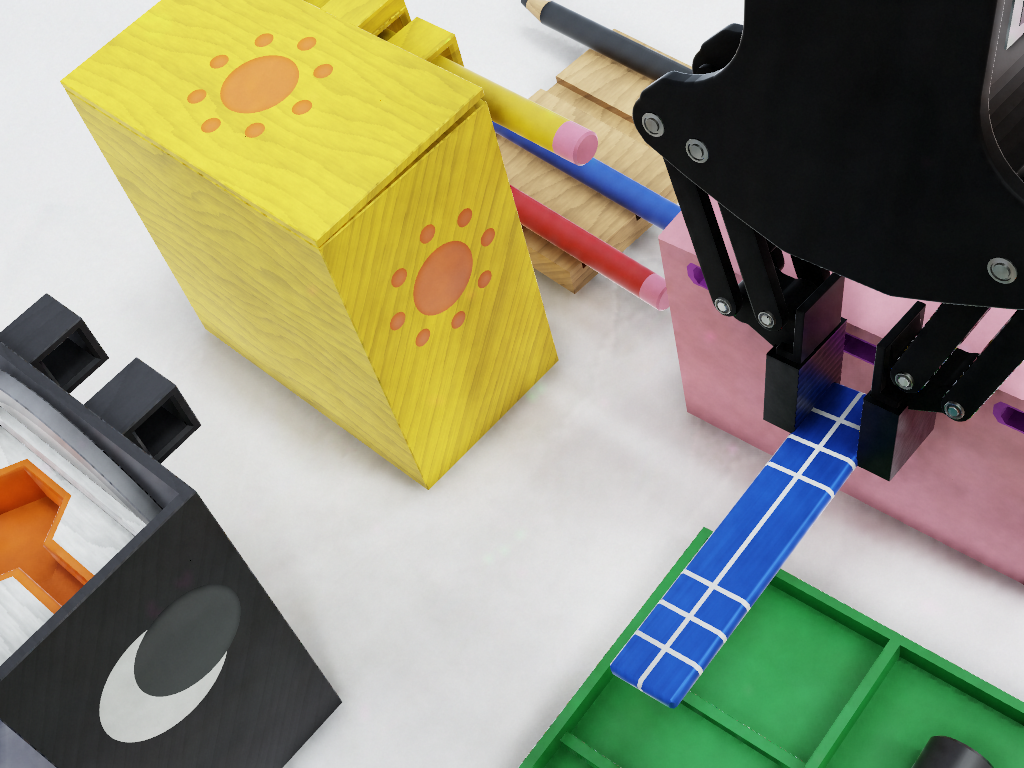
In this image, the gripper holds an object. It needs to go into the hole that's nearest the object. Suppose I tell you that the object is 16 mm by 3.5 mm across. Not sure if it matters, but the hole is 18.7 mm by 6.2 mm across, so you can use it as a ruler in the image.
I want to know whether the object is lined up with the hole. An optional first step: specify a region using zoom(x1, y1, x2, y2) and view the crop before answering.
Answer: zoom(620, 280, 1020, 680)
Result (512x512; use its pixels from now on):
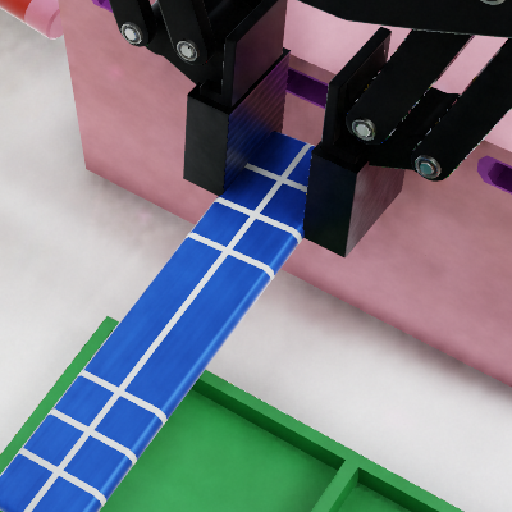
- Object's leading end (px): (312, 147)
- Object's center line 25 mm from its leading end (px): (229, 257)
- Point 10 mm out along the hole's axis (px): (296, 138)
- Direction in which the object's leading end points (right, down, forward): [0.62, -0.70, 0.36]
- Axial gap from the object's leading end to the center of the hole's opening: 10.9 mm
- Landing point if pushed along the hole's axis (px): (347, 102)

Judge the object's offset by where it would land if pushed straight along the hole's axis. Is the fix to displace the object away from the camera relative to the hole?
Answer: Yes

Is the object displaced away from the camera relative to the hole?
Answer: No

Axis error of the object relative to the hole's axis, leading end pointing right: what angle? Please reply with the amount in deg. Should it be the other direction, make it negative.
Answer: 0

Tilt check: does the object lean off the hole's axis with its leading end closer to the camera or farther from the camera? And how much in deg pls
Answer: 1 degree closer

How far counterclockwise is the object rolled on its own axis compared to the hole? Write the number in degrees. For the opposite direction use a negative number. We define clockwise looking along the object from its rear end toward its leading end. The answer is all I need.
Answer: 8

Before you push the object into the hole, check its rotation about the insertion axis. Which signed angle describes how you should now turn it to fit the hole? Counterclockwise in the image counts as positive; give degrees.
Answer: -8°

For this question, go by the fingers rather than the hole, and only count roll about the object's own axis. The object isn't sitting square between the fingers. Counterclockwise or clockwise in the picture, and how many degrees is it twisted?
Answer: Counterclockwise, 8°

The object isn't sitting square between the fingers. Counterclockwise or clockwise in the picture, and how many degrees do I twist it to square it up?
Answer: Clockwise, 8°
